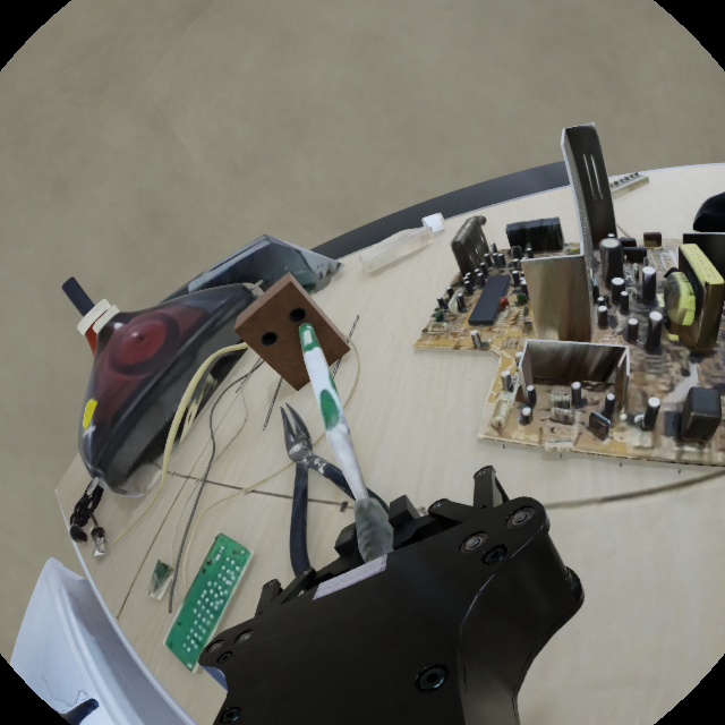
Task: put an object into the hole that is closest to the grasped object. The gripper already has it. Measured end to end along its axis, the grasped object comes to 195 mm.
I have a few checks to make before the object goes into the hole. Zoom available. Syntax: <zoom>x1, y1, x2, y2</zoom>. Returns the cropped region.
<zoom>240, 270, 360, 390</zoom>
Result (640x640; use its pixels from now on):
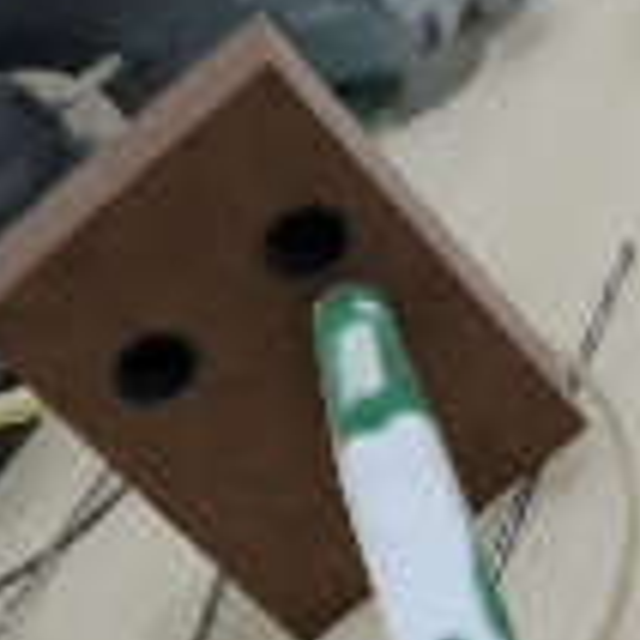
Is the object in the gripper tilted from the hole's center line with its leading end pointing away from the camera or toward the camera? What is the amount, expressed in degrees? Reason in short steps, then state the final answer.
Leading end at [347, 312]
50 mm back along its center line: [404, 495]
If it were straight, that would be at [388, 468]
The difference has a component of 31.0 px away from the camera
At about 7.29 px/mm, that's 31.0 / 7.29 = 4.3 mm
Its tail end leans asin(4.3 / 50) = 5° that way, so its leading end points toward the camera
=> toward, 5°
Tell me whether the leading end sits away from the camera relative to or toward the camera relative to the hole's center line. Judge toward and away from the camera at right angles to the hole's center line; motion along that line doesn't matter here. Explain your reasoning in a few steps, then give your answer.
Leading end at [347, 312], hole at [305, 243]
Gap along the axis ≈ 11.1 mm
Pushed straight in, it lands at [340, 284]
Its miss has a component of 48.8 px away from the camera
Scale that way ≈ 6.18 px/mm
Offset = 48.8 / 6.18 = 7.9 mm
=> away
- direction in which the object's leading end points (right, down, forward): [-0.29, -0.53, 0.80]
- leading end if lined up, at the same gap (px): [310, 269]
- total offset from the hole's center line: 8.7 mm
